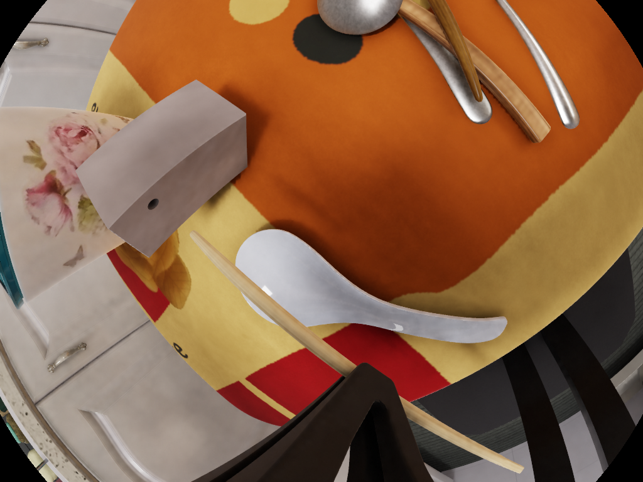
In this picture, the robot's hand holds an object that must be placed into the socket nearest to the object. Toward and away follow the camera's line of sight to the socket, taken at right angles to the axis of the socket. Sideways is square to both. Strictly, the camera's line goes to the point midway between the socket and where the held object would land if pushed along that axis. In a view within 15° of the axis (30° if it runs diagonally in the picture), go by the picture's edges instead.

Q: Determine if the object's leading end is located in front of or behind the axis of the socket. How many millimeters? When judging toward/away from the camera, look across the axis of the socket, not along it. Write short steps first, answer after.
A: Leading end at (191,232), socket at (153,204)
Gap along the axis ≈ 21.7 mm
Pushed straight in, it lands at (157,194)
Its miss has a component of 4.0 px toward the viewer
Scale that way ≈ 1.52 px/mm
Offset = 4.0 / 1.52 = 2.6 mm
Final answer: 2.6 mm in front
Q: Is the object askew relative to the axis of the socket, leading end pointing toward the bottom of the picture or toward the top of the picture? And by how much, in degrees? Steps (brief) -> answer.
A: Leading end at (191,232)
50 mm back along its center line: (304,335)
If it were straight, that would be at (304,336)
The difference has a component of 0.2 px toward the top of the picture
At about 3.15 px/mm, that's 0.2 / 3.15 = 0.1 mm
Its back end leans asin(0.1 / 50) = 0° that way
Final answer: 0°
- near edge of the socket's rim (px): (150,201)
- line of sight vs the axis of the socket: 54°
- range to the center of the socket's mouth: 10.1 cm
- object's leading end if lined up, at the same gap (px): (186,242)
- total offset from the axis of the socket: 4.5 mm
